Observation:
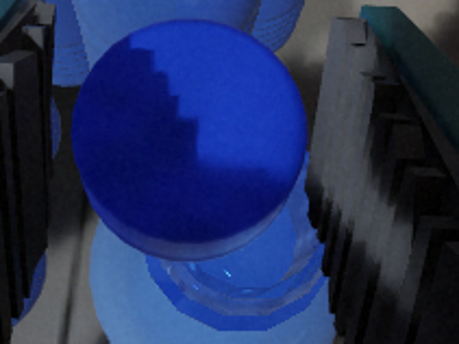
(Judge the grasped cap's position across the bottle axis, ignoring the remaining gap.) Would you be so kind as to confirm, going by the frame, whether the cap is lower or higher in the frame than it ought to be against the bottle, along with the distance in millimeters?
Higher, 7 mm
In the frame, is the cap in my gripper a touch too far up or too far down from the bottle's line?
up
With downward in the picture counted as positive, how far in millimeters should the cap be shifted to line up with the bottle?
+7 mm
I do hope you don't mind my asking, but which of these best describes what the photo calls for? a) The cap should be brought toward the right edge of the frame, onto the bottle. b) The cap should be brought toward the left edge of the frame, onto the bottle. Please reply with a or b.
a
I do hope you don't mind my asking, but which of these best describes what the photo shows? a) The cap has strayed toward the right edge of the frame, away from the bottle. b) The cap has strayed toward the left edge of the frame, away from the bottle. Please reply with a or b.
b
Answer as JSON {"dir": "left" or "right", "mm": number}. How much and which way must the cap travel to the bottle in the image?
{"dir": "right", "mm": 9}
